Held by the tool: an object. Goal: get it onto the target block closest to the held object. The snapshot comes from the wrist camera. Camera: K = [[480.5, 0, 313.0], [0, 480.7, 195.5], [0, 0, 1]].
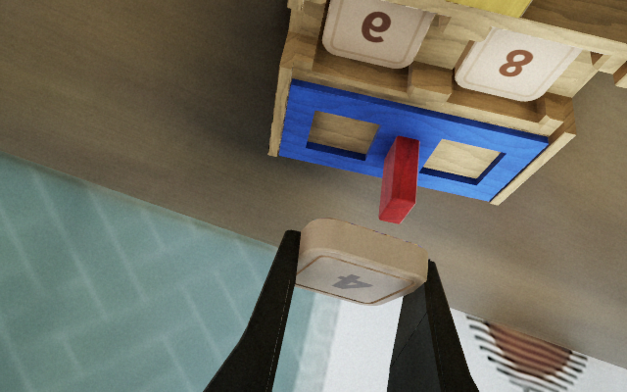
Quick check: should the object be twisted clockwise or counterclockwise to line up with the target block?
counterclockwise
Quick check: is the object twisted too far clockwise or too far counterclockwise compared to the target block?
clockwise
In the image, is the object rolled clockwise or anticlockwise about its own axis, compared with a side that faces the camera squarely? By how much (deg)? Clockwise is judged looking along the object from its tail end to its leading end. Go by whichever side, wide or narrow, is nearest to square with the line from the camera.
Clockwise, 23 degrees
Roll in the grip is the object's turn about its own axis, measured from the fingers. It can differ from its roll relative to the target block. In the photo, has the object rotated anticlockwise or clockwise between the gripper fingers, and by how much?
It has rotated 12° clockwise between the fingers.
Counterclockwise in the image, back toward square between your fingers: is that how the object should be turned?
Yes
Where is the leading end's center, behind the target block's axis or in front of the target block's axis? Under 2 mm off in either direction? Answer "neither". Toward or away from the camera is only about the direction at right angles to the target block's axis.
Behind
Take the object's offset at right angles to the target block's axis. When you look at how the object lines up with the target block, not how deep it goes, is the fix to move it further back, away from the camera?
No
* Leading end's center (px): (351, 251)
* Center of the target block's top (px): (376, 27)
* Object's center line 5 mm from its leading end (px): (349, 271)
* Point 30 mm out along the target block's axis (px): (364, 111)
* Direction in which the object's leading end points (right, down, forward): [0.16, -0.87, 0.47]
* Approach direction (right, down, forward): [0.16, -0.86, 0.48]
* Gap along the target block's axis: 64.1 mm
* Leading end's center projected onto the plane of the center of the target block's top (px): (377, 52)
